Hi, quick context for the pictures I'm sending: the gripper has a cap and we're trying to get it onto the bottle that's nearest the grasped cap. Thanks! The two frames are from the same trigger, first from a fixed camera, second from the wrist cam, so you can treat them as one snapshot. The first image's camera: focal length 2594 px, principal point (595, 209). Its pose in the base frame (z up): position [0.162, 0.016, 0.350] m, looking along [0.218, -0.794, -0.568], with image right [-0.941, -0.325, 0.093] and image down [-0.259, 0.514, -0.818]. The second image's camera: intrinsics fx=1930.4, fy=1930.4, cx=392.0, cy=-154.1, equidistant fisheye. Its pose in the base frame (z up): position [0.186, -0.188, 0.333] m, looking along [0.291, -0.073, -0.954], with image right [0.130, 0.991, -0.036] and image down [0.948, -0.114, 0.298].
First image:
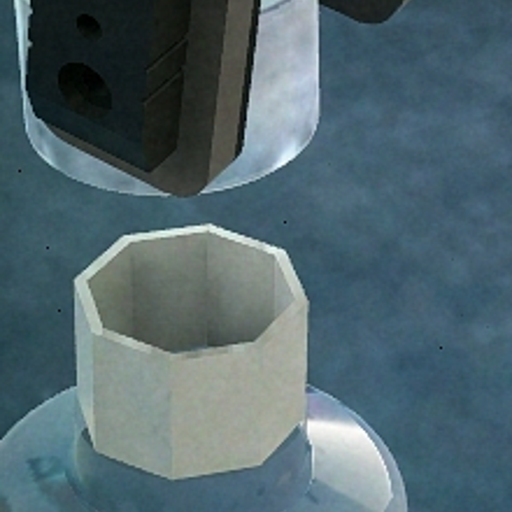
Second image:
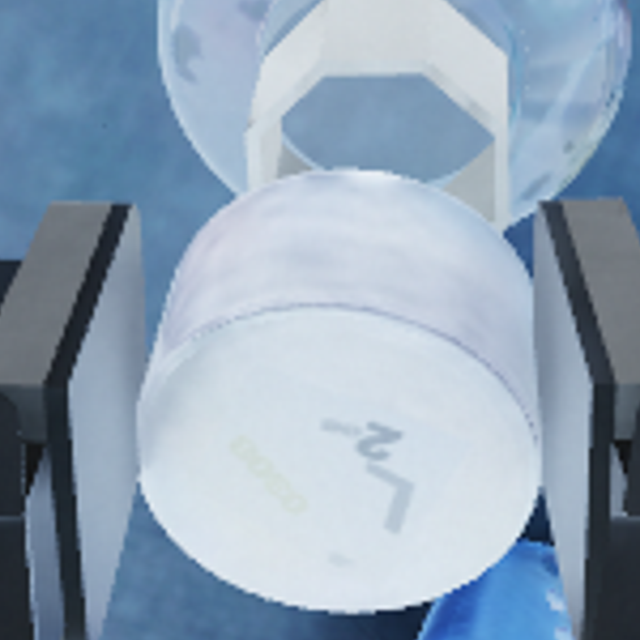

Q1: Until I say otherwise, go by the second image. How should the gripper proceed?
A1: Tilt the cap's back end 4 degrees toward the viewer, pivoting on its leading end. Move the cap 3 mm toward the viewer. Then slide it straight on.
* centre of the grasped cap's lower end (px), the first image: (174, 126)
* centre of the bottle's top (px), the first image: (192, 288)
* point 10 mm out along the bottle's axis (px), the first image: (192, 219)
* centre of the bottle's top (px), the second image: (376, 180)
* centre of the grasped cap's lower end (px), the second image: (355, 320)
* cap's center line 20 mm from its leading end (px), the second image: (335, 463)
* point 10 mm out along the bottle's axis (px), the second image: (371, 229)
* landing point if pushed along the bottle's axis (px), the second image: (367, 208)
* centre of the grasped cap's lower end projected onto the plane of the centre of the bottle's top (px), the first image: (173, 275)
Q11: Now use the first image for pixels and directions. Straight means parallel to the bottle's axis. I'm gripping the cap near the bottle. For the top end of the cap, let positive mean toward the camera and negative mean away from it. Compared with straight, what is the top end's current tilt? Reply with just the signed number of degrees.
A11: -4
